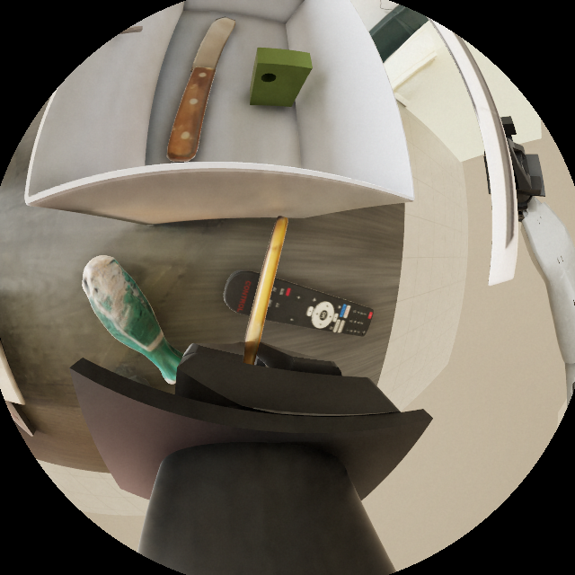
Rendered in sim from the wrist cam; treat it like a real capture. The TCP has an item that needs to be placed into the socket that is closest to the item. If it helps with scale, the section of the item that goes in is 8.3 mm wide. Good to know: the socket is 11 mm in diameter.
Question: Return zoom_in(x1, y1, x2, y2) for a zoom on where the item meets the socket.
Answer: zoom_in(150, 30, 430, 310)
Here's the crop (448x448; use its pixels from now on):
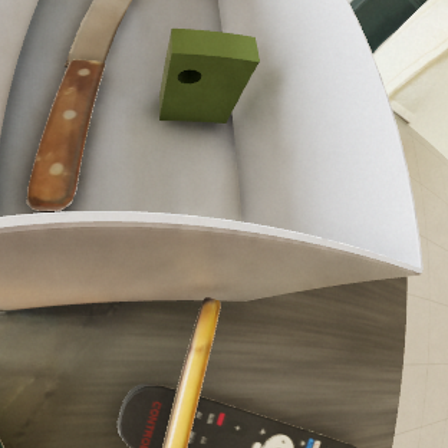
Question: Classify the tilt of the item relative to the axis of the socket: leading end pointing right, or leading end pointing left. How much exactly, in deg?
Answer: right, 18°
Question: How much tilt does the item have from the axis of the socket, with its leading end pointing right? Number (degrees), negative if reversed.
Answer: 18
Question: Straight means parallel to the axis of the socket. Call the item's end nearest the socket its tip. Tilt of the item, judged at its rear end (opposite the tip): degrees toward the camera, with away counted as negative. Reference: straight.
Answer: 7°
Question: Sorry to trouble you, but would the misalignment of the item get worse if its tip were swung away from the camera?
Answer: Yes
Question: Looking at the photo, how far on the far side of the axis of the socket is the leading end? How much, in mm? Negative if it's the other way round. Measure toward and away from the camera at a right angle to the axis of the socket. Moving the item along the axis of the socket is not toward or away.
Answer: 0
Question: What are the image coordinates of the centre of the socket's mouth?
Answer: (189, 76)
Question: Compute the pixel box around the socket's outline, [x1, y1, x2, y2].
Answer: [177, 69, 201, 83]
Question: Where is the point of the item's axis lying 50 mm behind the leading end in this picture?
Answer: (180, 423)
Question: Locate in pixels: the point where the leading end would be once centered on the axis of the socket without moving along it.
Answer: (202, 300)
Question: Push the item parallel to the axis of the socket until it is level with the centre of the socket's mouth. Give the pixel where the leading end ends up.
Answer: (197, 76)
